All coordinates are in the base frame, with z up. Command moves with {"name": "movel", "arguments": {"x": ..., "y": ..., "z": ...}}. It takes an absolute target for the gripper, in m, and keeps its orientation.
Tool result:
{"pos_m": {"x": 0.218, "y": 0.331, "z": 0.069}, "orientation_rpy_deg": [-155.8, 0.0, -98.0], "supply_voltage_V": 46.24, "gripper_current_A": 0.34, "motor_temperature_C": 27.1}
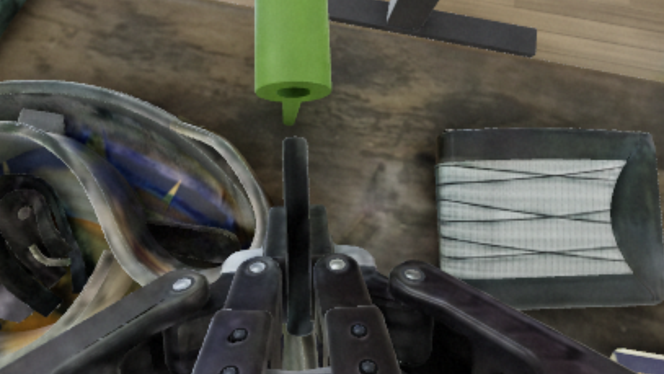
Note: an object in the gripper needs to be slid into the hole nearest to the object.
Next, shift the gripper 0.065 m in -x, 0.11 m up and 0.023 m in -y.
{"name": "movel", "arguments": {"x": 0.153, "y": 0.308, "z": 0.179}}
